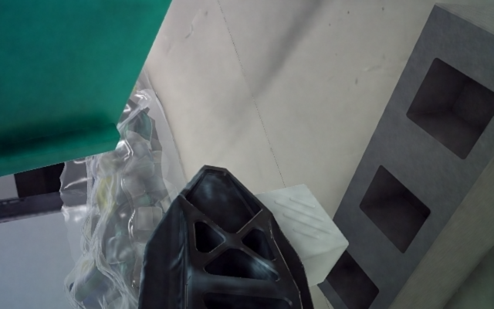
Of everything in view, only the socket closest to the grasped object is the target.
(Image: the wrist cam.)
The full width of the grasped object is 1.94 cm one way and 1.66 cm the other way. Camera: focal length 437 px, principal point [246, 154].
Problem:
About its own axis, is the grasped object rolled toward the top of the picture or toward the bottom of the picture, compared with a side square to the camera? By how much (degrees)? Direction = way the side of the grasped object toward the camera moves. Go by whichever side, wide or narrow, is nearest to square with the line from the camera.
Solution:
28° up

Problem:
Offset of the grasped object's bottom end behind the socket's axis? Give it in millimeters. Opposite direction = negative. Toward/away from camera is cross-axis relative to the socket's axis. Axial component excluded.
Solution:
-5.0

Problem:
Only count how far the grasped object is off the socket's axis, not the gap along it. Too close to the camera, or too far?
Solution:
Too close.

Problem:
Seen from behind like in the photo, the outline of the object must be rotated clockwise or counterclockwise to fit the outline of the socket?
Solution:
counterclockwise

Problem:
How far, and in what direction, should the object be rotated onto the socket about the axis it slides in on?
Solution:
6 degrees counterclockwise
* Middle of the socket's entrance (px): [391, 208]
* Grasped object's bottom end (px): [314, 232]
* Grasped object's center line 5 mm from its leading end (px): [299, 236]
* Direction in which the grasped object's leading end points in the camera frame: [0.85, -0.13, 0.51]
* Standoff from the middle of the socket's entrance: 33.9 mm
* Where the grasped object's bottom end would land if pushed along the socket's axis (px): [405, 207]
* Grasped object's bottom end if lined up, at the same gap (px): [302, 233]
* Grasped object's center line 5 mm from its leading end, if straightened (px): [298, 236]
